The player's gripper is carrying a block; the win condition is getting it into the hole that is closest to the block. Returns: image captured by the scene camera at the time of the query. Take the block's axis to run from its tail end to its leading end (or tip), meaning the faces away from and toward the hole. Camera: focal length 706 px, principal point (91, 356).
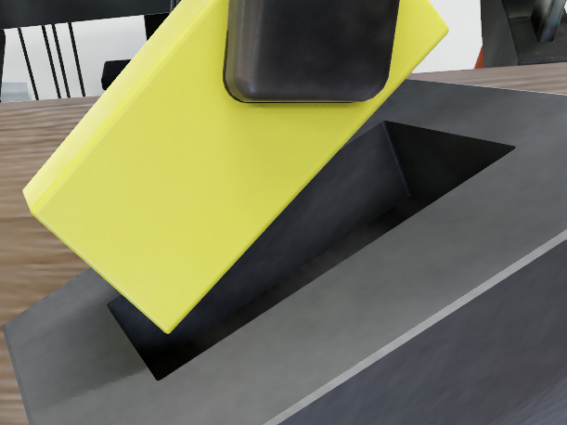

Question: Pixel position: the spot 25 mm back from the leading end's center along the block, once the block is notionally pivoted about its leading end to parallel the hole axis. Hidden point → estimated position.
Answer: (206, 43)

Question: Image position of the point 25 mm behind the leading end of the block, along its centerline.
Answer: (166, 73)

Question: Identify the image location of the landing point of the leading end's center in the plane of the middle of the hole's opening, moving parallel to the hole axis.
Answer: (292, 230)

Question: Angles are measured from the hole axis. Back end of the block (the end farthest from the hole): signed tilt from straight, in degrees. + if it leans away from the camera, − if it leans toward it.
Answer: 2.6°

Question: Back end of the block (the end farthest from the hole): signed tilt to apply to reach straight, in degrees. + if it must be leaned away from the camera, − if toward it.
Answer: -2.6°

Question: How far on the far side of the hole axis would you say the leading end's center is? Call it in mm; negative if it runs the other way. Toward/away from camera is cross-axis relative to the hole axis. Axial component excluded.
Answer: 0.7

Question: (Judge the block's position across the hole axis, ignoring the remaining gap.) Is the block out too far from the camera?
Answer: Yes

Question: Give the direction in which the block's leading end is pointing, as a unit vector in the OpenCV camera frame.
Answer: [0.73, 0.60, 0.32]

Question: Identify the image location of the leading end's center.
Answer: (270, 181)

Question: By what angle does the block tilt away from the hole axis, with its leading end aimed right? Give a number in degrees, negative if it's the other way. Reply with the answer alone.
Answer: 16.9

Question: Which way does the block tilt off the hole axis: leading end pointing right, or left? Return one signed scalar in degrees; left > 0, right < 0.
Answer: -16.9

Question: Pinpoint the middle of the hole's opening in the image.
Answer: (283, 236)

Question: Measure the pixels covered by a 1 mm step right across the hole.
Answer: 6.0

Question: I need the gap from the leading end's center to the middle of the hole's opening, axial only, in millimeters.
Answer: 10.1 mm

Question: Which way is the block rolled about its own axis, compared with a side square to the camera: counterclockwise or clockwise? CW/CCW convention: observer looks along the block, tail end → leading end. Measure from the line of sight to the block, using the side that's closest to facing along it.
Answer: counterclockwise
